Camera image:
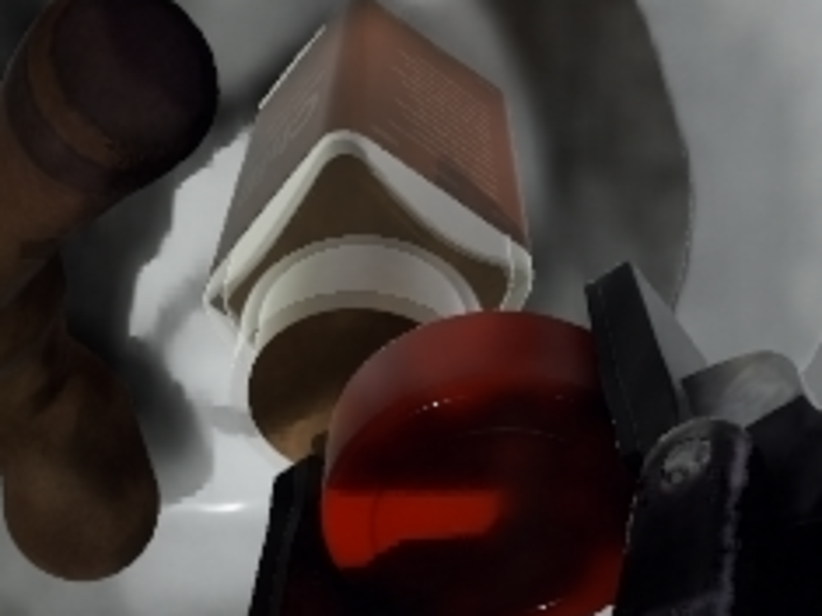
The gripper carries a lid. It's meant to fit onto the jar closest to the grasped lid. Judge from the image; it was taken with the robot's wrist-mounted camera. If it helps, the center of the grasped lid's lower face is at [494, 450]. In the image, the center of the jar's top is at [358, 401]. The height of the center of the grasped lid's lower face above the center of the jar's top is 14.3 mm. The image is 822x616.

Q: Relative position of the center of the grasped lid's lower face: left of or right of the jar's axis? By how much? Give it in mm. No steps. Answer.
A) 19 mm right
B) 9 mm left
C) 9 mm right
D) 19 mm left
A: A
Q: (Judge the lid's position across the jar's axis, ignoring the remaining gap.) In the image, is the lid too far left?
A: No
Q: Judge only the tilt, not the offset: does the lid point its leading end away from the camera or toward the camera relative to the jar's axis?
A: away
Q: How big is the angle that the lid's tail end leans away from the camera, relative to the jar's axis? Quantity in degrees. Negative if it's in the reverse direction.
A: -3
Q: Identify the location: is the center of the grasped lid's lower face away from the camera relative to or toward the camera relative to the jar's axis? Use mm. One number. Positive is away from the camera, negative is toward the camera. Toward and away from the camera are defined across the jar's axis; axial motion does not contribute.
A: -4
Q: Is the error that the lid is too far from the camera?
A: No
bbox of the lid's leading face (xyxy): [328, 308, 658, 567]
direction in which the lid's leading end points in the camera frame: [-0.02, -0.57, 0.82]
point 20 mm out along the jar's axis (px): [351, 500]
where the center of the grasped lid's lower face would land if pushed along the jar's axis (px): [489, 381]
